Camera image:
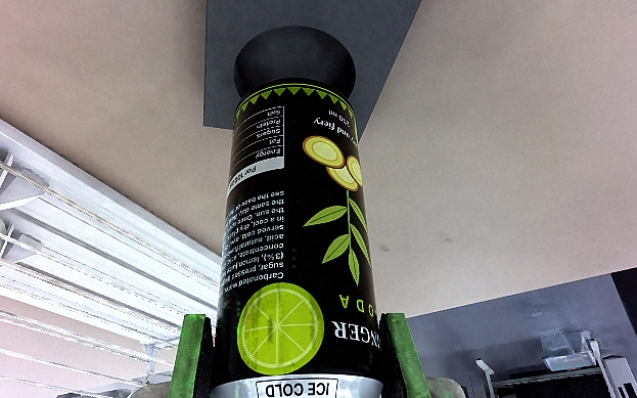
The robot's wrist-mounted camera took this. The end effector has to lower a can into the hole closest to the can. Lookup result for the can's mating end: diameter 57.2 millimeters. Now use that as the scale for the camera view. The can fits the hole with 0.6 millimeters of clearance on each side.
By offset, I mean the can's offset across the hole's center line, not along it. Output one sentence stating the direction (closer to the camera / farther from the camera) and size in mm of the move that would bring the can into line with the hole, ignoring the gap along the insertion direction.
Move it 10.5 mm closer to the camera.

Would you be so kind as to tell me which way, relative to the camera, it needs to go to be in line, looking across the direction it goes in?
Toward the camera

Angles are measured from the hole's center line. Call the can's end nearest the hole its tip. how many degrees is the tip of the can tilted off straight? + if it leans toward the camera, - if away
+3°

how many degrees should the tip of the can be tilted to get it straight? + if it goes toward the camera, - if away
-3°
